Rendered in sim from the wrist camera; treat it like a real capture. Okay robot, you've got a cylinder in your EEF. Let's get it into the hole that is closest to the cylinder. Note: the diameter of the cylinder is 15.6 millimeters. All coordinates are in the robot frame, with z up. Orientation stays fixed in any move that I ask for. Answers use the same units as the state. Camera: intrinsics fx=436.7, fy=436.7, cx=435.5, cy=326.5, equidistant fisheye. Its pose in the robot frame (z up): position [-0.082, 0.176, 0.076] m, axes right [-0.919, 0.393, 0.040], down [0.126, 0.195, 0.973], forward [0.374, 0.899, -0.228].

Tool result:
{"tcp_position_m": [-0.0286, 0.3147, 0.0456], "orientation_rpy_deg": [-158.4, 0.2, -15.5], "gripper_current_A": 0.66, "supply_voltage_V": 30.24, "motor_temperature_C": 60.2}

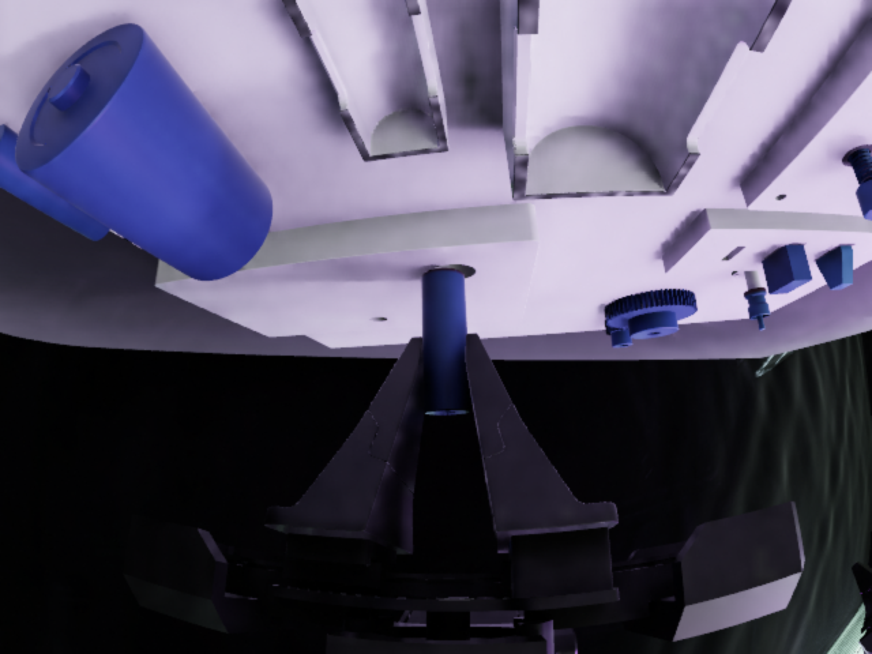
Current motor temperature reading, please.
60.2 C
